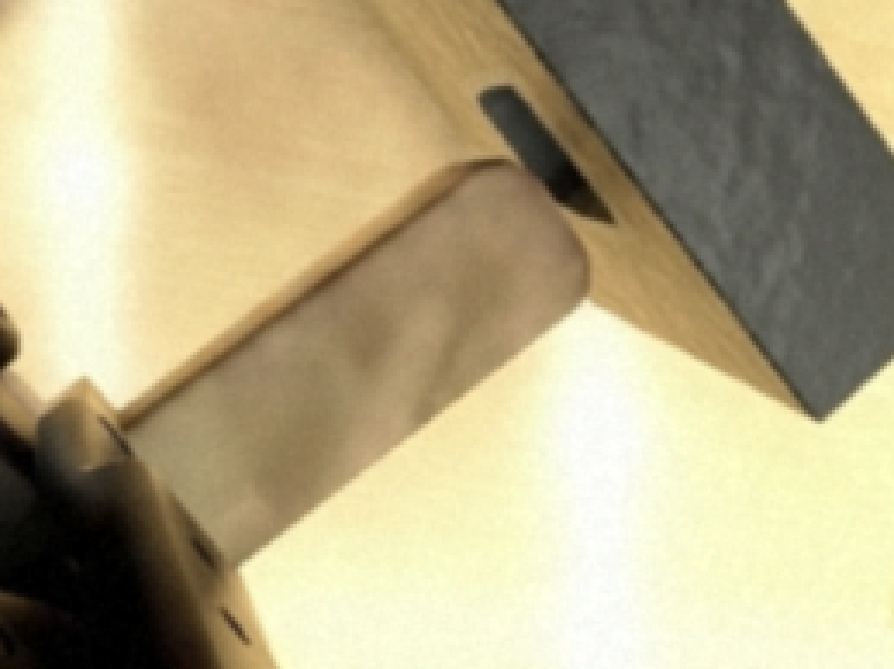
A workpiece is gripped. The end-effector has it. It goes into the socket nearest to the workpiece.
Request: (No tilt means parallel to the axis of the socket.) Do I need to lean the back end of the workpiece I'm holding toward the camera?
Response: No.

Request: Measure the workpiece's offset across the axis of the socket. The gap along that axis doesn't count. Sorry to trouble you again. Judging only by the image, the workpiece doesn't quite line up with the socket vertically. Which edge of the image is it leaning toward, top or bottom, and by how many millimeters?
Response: Bottom, 5.4 mm

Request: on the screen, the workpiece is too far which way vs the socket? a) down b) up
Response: a
